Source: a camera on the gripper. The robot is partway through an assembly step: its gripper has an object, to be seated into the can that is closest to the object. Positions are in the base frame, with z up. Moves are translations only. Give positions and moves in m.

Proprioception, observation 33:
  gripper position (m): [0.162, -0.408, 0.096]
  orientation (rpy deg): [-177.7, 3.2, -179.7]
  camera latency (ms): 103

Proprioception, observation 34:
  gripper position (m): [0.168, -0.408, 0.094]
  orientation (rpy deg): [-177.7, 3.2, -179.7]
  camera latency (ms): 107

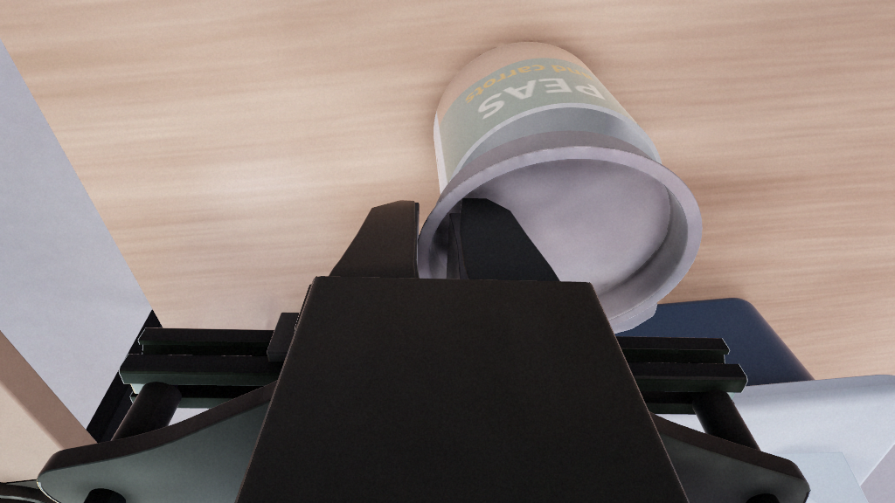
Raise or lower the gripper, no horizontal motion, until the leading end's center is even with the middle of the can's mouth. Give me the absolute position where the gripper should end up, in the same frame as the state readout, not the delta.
[0.168, -0.408, 0.076]
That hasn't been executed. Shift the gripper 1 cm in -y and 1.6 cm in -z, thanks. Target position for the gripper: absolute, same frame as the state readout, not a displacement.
[0.168, -0.418, 0.078]
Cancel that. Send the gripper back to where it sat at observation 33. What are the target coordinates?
[0.162, -0.408, 0.096]
